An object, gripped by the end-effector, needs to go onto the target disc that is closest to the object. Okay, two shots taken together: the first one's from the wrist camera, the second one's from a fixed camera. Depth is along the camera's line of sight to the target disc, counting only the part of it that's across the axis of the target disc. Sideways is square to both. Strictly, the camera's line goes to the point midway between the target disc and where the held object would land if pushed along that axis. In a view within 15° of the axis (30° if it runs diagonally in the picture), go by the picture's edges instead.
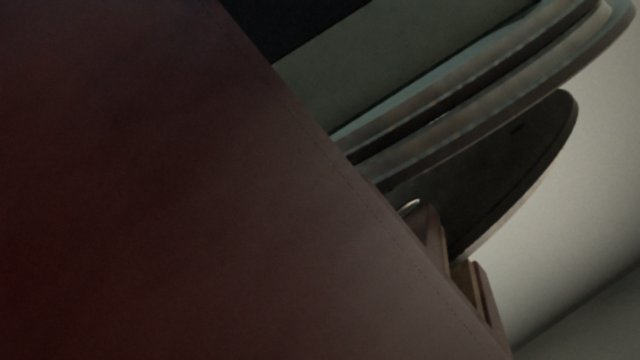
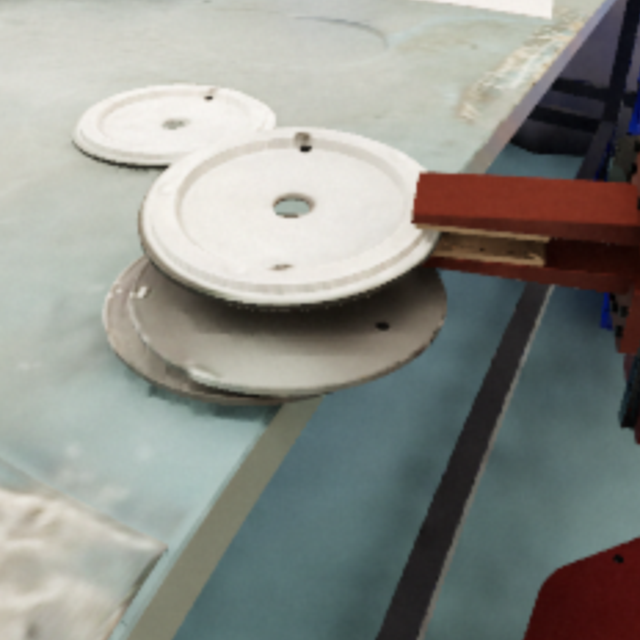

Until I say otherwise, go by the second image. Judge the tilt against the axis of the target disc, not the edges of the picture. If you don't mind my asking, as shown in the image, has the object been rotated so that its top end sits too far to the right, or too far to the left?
Its top end sits 2° too far to the left.
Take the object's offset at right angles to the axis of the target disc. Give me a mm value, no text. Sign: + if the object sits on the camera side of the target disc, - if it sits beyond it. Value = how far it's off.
-19
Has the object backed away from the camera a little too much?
Yes
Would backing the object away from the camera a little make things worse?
Yes
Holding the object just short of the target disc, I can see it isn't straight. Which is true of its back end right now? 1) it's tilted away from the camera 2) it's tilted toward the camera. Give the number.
2
